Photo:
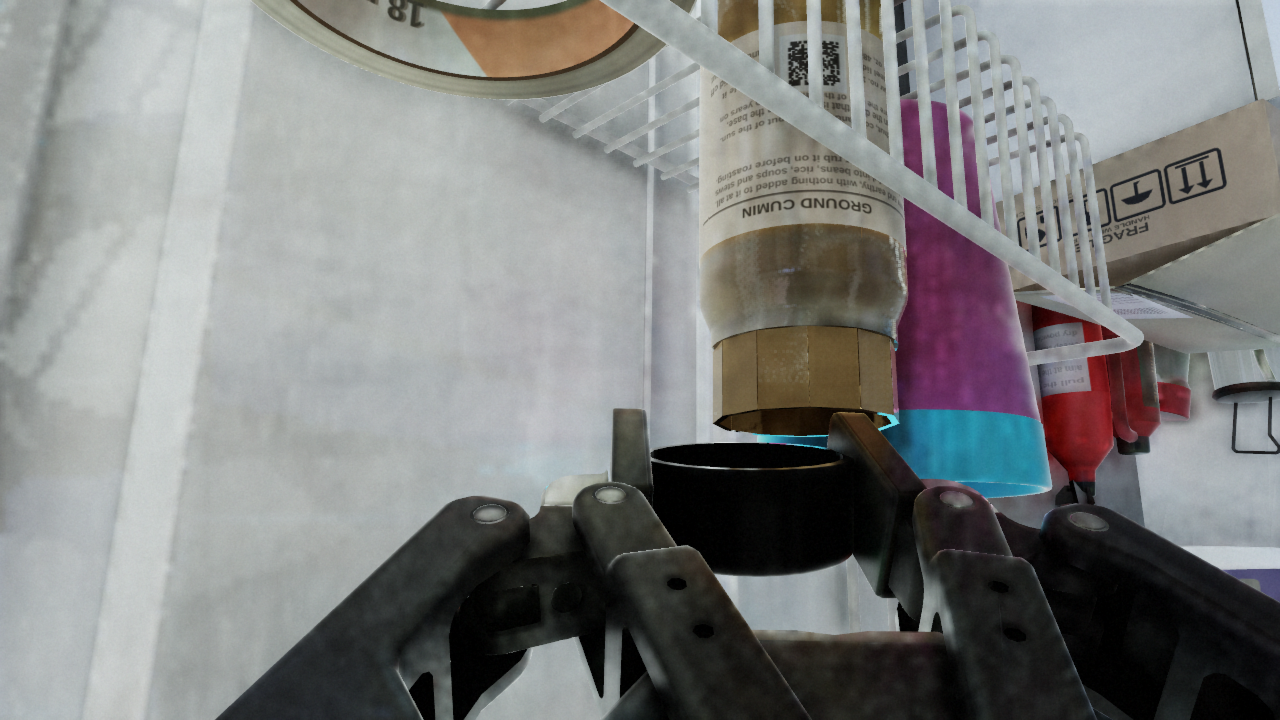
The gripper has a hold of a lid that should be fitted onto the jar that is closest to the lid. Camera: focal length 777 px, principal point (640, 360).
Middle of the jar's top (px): (805, 424)
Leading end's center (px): (744, 454)
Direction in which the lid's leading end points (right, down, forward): [-0.01, -1.00, -0.01]
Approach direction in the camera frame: [0.03, -0.97, 0.23]
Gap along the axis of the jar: 6.6 mm
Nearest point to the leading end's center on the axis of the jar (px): (805, 455)
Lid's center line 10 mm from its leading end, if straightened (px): (744, 503)
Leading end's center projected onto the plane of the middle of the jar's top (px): (744, 422)
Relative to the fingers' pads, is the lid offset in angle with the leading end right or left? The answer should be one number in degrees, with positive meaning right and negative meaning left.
-2
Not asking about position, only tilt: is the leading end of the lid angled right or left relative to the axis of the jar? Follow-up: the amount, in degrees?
1° right
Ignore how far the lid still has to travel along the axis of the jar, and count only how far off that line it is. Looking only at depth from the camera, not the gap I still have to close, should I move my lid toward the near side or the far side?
Toward the far side.
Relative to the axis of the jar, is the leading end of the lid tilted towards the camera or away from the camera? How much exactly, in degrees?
14° towards
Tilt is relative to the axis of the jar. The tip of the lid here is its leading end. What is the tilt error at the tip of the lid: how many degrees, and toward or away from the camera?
14° toward the camera
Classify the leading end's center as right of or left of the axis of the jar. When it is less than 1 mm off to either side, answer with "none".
Left
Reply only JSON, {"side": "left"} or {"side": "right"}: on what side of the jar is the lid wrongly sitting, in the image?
{"side": "left"}
